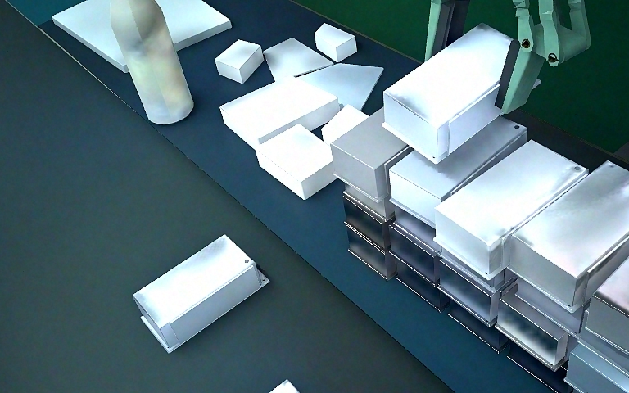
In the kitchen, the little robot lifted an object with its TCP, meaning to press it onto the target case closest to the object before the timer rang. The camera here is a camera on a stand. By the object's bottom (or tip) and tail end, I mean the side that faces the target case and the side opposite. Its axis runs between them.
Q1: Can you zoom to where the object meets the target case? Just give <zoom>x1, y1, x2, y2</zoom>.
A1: <zoom>270, 10, 550, 290</zoom>
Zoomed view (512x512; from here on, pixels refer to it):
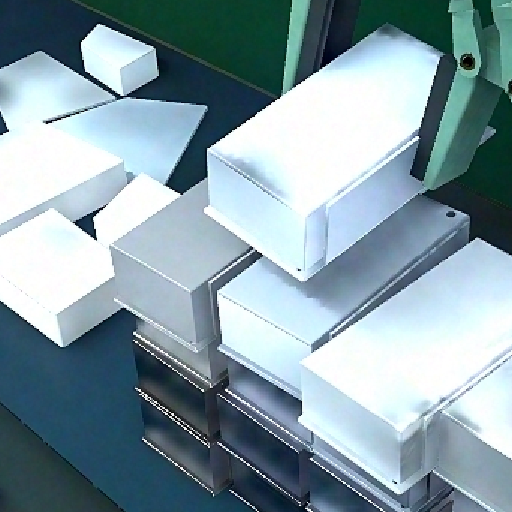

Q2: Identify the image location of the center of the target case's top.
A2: (347, 253)

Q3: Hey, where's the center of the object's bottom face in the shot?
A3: (351, 171)

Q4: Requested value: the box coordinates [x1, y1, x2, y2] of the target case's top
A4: [215, 170, 477, 348]

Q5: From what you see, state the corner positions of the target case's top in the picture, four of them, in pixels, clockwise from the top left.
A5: (215, 289), (372, 170), (477, 216), (318, 348)

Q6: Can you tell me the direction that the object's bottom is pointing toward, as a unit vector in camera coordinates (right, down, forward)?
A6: [0.12, 0.61, 0.78]

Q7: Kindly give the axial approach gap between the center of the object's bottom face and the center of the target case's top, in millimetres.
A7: 36 mm

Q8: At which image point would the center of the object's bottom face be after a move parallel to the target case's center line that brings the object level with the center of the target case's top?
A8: (351, 242)

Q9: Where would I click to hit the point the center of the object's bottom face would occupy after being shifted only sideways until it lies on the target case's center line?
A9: (346, 181)

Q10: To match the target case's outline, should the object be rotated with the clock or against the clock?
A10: against

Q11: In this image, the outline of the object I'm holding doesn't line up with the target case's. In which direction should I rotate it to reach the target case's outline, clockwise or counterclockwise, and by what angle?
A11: Counterclockwise, 3°.

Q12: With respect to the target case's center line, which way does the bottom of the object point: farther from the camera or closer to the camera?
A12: Farther

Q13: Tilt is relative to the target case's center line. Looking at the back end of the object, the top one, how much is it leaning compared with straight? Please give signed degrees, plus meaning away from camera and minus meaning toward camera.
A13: -8°

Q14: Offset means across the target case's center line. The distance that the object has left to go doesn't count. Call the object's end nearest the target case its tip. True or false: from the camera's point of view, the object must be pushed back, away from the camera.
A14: False

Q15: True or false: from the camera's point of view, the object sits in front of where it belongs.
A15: False

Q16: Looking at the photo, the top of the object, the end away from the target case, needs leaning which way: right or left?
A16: left
